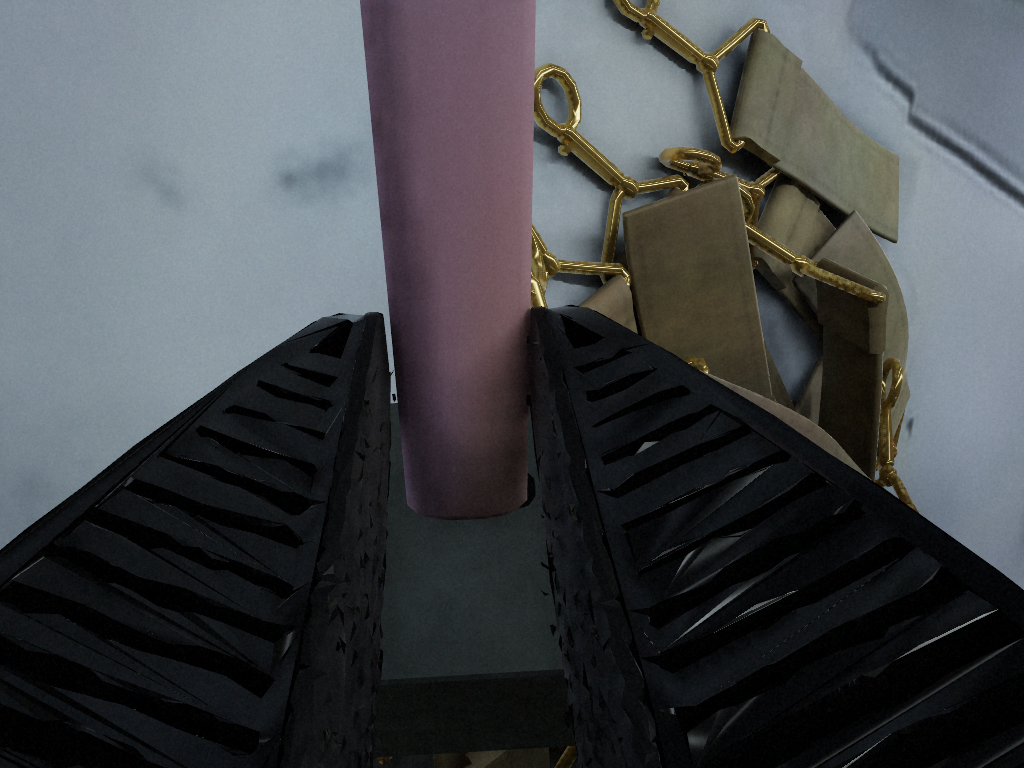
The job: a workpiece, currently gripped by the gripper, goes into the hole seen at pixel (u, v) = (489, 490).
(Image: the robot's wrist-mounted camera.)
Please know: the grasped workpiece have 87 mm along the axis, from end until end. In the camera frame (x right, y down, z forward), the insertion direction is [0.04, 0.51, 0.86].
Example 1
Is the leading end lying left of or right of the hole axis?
Left
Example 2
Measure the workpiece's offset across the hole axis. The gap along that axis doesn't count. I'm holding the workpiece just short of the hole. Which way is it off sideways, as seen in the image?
Left.
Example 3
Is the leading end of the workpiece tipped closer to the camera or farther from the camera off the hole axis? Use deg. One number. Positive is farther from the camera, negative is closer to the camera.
-19
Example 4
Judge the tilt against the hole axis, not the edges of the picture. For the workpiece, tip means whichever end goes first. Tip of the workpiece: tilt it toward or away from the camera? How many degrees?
Away, 19°
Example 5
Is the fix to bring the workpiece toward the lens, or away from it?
Away from the lens, 16 mm.
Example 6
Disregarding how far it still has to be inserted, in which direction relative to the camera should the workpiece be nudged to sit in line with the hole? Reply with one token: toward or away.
away
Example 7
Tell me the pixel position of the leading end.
[467, 505]
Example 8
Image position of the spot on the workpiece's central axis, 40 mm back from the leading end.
[453, 136]
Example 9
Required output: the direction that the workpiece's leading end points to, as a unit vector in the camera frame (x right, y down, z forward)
[0.00, 0.77, 0.64]
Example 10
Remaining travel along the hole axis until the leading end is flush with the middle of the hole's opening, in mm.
33 mm
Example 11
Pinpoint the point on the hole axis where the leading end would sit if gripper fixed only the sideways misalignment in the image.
[471, 364]
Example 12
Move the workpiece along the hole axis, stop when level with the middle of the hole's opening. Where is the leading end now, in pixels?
[487, 609]
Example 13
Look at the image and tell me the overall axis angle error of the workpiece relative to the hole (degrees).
20°
